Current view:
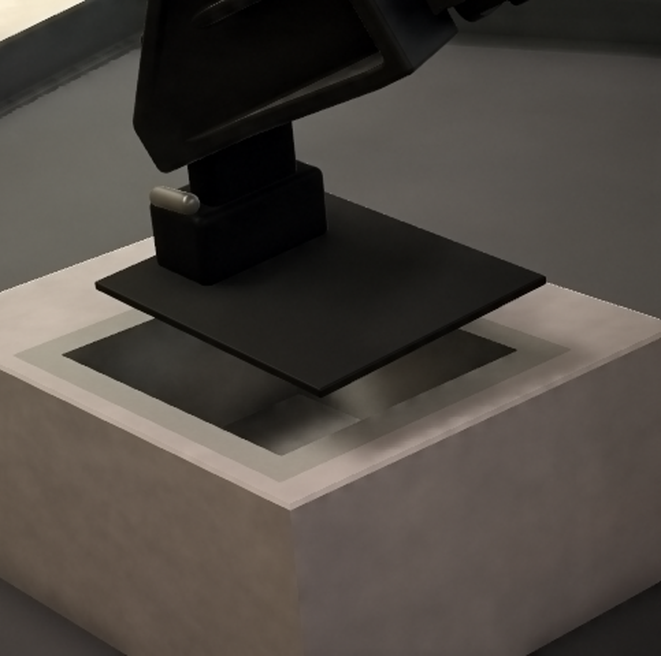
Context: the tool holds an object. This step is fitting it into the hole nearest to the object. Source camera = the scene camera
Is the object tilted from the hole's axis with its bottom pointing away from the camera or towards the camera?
Away
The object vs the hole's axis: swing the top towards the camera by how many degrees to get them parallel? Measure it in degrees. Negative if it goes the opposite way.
-4.4
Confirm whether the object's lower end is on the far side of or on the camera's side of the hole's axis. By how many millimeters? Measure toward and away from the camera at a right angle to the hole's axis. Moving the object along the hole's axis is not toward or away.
Camera's side, 2.7 mm
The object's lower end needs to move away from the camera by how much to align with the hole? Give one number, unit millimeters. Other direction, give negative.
2.7
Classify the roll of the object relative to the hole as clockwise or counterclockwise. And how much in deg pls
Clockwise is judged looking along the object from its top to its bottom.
Counterclockwise, 0.5 degrees
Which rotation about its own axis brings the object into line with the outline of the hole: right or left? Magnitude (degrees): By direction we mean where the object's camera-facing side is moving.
Left, 0.5 degrees
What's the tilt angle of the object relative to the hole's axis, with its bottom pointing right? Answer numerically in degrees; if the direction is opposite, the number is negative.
0.5
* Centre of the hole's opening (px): (284, 352)
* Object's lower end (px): (316, 287)
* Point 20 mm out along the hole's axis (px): (275, 262)
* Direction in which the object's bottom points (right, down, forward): [0.11, 0.88, 0.46]
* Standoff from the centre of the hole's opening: 14.9 mm
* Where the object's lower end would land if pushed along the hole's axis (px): (322, 354)
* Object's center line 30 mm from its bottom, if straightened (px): (303, 147)
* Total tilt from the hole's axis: 4.5 degrees
